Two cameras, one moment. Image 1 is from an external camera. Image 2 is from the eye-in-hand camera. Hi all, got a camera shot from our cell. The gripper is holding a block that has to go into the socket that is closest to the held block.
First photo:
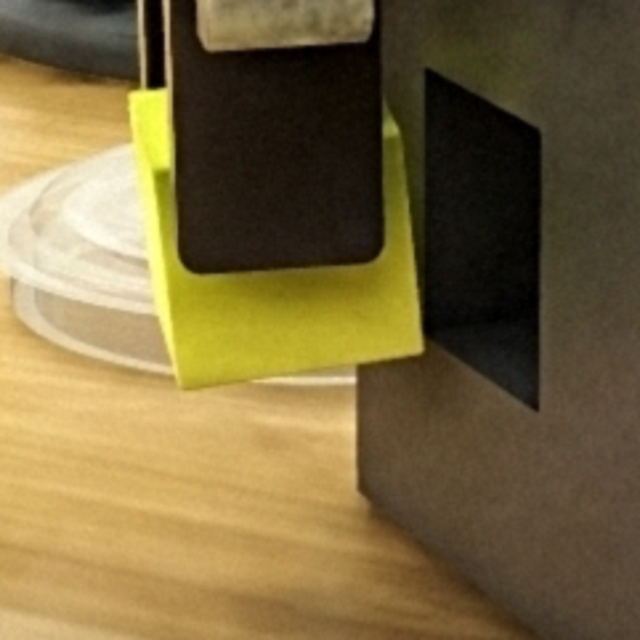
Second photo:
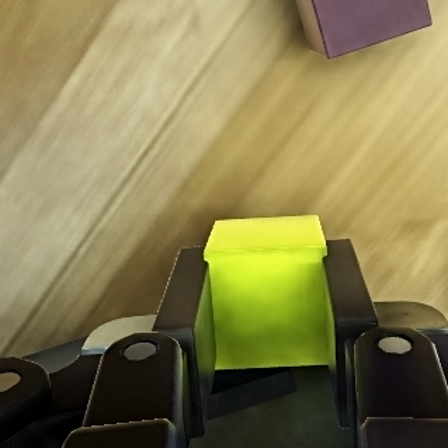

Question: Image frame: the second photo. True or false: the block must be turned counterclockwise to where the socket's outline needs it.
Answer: True

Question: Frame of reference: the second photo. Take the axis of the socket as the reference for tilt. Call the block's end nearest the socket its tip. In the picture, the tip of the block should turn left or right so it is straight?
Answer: right

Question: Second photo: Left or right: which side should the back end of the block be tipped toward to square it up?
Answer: Left

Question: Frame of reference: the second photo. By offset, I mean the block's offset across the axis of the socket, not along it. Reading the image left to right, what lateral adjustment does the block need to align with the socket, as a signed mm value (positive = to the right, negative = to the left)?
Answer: -12.2 mm

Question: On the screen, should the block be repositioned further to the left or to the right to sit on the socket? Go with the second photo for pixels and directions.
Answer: It should be repositioned further to the left.

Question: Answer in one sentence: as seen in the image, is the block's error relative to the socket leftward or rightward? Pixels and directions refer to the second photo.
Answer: Its error is rightward.

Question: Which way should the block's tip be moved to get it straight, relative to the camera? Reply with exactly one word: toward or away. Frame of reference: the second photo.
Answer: away
